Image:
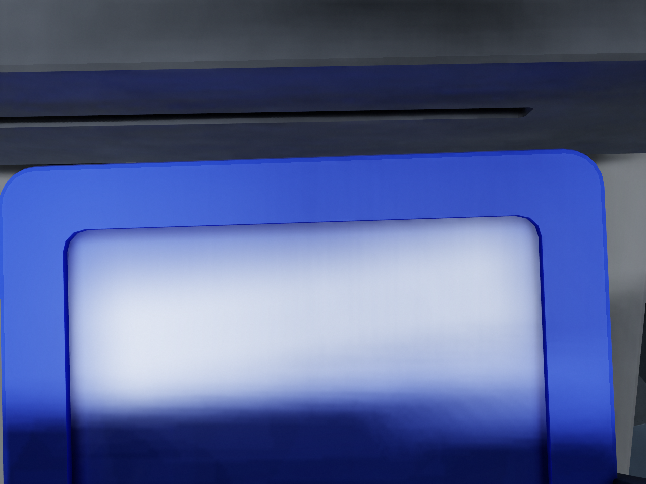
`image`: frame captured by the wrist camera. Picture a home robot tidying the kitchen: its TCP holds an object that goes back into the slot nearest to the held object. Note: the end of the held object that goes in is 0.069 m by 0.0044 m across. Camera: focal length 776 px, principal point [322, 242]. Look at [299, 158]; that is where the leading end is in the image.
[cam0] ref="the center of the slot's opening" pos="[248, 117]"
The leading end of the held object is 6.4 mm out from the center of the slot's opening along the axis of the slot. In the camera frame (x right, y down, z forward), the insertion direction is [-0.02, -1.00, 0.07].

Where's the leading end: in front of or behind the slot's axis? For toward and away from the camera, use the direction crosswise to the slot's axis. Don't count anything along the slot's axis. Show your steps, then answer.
Leading end at [299, 158], slot at [248, 117]
Gap along the axis ≈ 6.4 mm
Pushed straight in, it lands at [298, 104]
Its miss has a component of 13.5 px toward the viewer
Scale that way ≈ 1.97 px/mm
Offset = 13.5 / 1.97 = 6.9 mm
Final answer: in front

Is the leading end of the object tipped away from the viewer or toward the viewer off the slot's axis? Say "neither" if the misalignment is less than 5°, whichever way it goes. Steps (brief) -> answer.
If it were straight, the object would be seen about 80° from end-on
It's seen about 82° from end-on
Its rear end leans 82 - 80 = 2° away from the viewer, so its leading end points toward the viewer
Final answer: neither

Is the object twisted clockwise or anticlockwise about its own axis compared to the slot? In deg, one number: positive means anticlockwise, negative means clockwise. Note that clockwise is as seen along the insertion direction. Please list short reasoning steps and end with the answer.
Across its leading end, its midline runs from [13, 168] to [587, 149]
Matched to the slot, that would run from [12, 168] to [586, 149]
So it's rolled about 1° anticlockwise
Final answer: 1

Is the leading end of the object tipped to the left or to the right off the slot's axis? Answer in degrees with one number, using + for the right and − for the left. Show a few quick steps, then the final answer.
Leading end at [299, 158]
30 mm back along its center line: [307, 419]
If it were straight, that would be at [303, 421]
The difference has a component of 4.2 px to the right
At about 8.78 px/mm, that's 4.2 / 8.78 = 0.5 mm
Its rear end leans asin(0.5 / 30) = 1° that way, so its leading end points to the left
Final answer: -1

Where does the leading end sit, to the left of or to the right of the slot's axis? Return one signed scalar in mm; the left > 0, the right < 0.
-6.1

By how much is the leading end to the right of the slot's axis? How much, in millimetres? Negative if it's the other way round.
6.1
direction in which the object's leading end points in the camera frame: [-0.03, -1.00, 0.04]
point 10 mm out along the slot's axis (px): [249, 197]
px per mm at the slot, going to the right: 8.0
